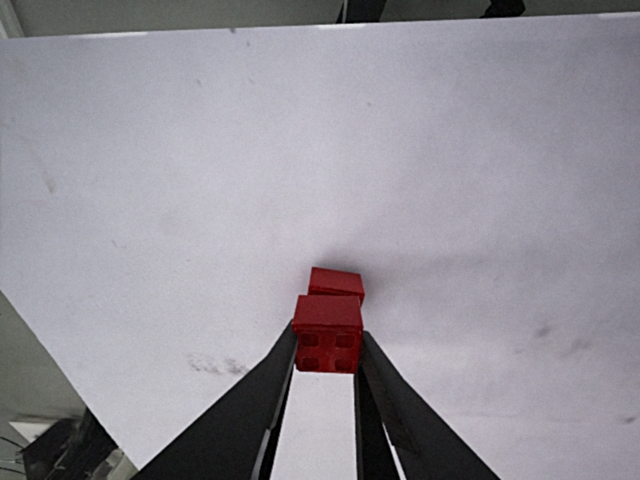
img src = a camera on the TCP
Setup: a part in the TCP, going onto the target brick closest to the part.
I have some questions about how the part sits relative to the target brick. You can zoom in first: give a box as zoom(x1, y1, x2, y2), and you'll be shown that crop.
zoom(290, 270, 400, 380)
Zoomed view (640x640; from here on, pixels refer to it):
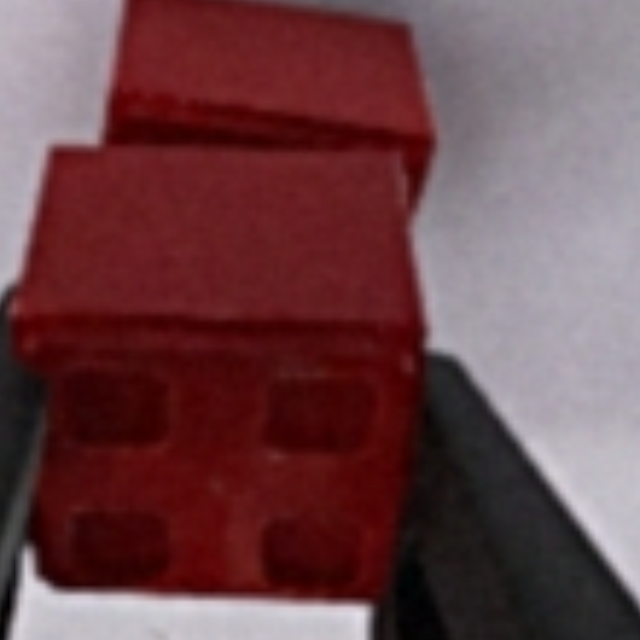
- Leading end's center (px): (220,280)
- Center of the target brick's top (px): (245,254)
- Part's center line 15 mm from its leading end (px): (217,418)
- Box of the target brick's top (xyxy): [80, 111, 427, 382]
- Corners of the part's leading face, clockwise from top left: (46,142), (399,151), (377,404), (62,393)
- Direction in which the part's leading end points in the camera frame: [0.05, -0.41, 0.91]
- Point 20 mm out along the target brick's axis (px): (247,434)
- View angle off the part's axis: 45.0°

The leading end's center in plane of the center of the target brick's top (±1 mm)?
No
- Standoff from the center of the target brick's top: 3 mm
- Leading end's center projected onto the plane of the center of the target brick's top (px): (220,253)

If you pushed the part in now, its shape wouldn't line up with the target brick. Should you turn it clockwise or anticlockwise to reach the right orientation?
Turn it clockwise.

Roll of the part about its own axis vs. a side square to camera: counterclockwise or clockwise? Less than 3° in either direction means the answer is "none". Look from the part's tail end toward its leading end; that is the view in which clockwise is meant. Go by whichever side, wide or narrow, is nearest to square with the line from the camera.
none

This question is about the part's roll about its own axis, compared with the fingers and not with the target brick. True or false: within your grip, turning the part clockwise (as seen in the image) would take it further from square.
False

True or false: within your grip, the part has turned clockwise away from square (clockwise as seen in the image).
False
